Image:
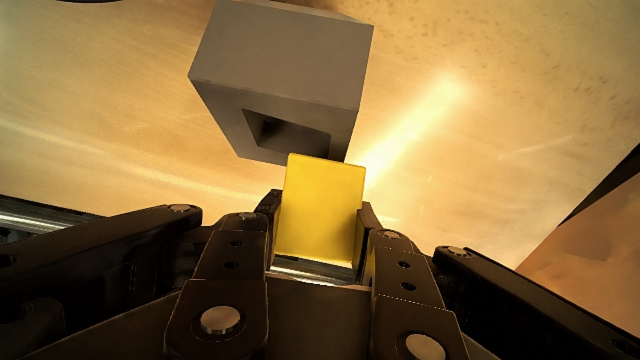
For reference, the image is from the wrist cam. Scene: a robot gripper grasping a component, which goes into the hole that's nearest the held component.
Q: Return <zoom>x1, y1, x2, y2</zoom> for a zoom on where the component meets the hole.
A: <zoom>210, 30, 490, 310</zoom>
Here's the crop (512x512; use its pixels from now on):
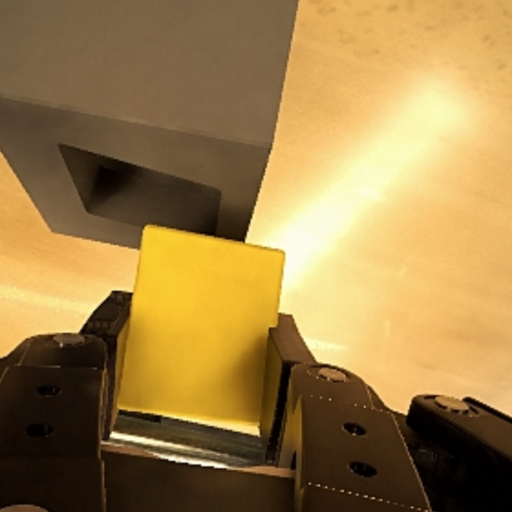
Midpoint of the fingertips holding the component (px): [199, 334]
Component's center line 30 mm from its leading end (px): [197, 370]
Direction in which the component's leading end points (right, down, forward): [0.15, -0.98, 0.15]
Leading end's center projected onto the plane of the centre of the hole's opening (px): [218, 233]

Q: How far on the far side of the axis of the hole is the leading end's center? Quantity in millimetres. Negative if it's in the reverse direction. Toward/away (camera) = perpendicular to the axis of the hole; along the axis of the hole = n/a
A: 9

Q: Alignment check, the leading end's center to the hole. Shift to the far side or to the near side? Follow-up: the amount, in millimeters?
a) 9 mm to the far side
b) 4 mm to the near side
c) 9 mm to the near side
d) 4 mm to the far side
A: c

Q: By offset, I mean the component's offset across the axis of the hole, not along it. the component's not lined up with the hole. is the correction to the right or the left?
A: to the left

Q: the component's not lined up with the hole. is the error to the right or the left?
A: to the right

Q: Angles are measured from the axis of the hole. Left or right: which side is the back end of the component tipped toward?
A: Right

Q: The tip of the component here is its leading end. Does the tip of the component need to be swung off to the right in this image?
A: Yes.

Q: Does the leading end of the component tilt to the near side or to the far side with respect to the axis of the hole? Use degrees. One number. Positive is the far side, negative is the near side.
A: -9

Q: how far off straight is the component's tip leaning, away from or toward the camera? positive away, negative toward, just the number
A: -9°
